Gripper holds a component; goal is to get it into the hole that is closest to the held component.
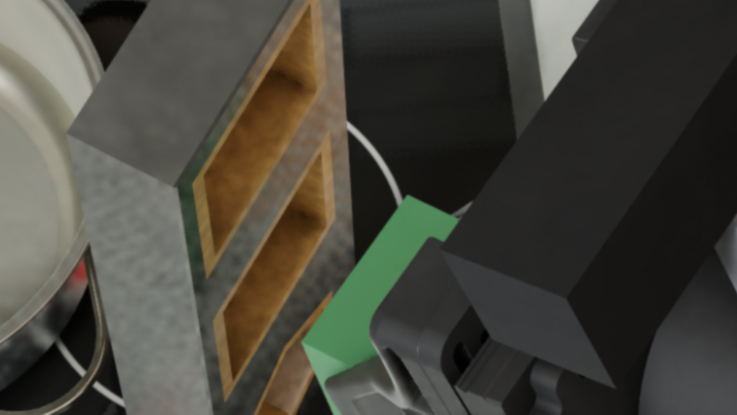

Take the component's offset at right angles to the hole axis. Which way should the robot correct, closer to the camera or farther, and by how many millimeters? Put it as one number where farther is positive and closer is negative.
+3.4 mm
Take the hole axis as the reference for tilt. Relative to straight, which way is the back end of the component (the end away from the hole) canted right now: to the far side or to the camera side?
Camera side
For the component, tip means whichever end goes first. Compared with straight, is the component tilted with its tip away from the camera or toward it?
It's tilted with its tip away from the camera.
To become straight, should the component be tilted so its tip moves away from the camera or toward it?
It should be tilted so its tip moves toward the camera.
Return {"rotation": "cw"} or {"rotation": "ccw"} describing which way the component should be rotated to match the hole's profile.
{"rotation": "ccw"}
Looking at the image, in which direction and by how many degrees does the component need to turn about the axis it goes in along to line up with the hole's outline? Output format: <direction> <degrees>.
counterclockwise 2
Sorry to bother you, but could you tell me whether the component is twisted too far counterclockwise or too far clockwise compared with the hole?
Clockwise
